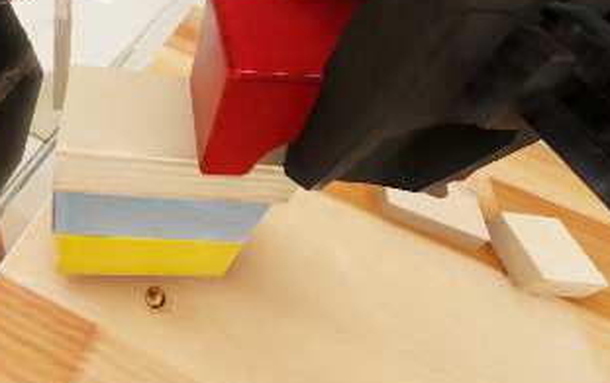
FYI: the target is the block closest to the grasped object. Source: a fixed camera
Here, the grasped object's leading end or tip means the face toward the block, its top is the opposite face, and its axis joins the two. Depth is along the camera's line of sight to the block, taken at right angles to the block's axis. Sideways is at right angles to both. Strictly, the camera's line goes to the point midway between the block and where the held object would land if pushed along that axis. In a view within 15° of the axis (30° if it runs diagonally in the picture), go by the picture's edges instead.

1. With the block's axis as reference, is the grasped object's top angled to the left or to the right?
left
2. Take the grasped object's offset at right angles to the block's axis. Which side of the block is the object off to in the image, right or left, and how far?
Right, 29.6 mm
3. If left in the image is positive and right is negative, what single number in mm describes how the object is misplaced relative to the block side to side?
-29.6 mm
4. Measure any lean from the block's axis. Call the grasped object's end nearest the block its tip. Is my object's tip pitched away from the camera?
Yes.
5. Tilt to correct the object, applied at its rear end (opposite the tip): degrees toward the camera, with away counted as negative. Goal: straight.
-3°
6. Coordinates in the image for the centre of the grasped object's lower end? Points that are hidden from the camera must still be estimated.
[314, 128]
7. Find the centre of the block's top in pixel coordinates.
[184, 113]
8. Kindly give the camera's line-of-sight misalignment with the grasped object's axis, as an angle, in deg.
48°
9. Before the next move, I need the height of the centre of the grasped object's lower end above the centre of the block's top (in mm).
5.1 mm
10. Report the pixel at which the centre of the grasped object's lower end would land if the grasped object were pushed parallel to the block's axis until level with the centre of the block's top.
[305, 141]
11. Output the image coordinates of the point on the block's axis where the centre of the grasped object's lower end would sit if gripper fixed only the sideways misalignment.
[189, 99]
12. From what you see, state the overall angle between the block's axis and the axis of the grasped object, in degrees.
5°
